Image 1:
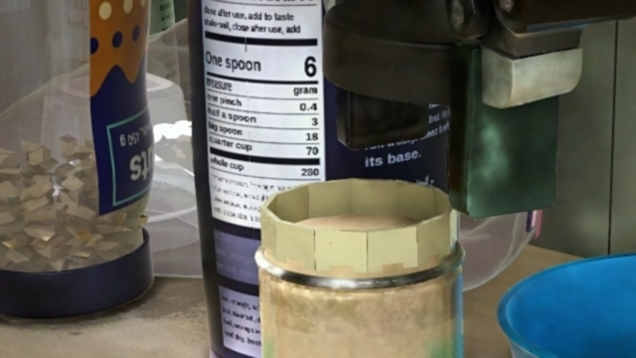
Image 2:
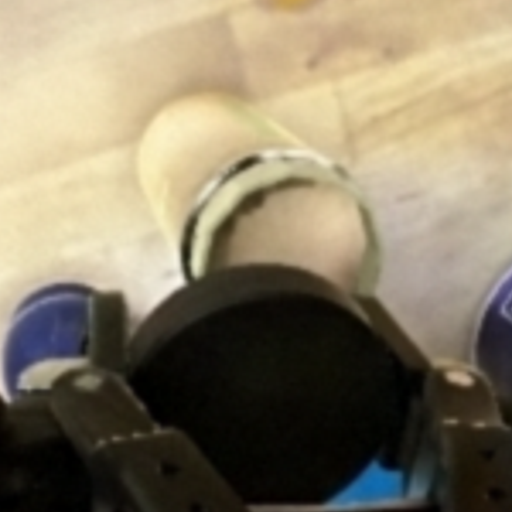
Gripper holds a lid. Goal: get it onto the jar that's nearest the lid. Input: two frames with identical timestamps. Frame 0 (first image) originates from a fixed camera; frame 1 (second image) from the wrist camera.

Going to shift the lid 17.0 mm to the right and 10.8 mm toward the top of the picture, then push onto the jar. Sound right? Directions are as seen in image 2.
Not yet. Tilt the lid's rear end 4 deg to the right, pivoting on its leading end. Then make that move, and slide it straight on.

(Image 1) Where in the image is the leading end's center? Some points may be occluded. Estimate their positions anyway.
(437, 75)

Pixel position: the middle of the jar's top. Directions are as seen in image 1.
(358, 204)

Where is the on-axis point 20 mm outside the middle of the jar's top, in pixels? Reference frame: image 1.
(357, 117)

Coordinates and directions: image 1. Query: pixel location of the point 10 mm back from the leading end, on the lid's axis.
(439, 30)

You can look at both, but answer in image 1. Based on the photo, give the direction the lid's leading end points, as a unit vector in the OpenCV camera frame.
[-0.02, 0.95, 0.32]

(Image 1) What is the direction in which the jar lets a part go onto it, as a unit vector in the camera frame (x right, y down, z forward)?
[0.02, 0.96, 0.26]

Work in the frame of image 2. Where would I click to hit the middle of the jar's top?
(294, 265)

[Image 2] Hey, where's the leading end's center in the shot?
(251, 384)

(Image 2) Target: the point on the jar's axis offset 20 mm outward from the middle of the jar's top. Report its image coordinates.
(323, 302)

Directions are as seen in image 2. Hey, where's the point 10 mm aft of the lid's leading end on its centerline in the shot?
(260, 413)

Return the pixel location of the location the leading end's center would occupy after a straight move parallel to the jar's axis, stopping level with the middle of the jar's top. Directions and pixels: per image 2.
(217, 312)

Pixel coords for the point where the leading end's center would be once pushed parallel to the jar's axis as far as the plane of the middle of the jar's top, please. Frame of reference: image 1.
(438, 215)
